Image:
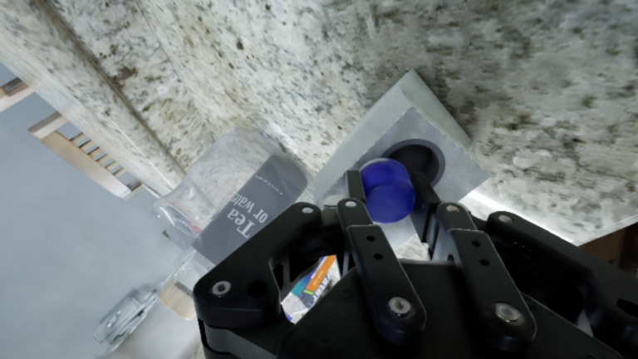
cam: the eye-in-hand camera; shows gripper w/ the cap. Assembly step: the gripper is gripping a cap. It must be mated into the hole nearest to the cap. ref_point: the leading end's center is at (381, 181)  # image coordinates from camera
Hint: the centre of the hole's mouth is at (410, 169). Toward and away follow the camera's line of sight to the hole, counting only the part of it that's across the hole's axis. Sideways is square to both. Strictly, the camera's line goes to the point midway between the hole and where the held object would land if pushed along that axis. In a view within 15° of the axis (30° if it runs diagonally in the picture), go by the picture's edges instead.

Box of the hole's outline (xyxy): [381, 144, 439, 192]
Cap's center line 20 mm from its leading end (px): (386, 201)
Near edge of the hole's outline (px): (402, 146)
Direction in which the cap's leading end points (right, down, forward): [0.05, -0.52, 0.85]
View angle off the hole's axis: 34°
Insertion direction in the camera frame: [0.03, -0.54, 0.84]
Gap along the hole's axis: 2 mm
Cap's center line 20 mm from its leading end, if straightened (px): (386, 201)

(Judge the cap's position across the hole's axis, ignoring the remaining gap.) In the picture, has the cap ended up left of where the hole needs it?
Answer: Yes

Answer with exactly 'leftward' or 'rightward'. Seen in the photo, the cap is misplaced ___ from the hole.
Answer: leftward
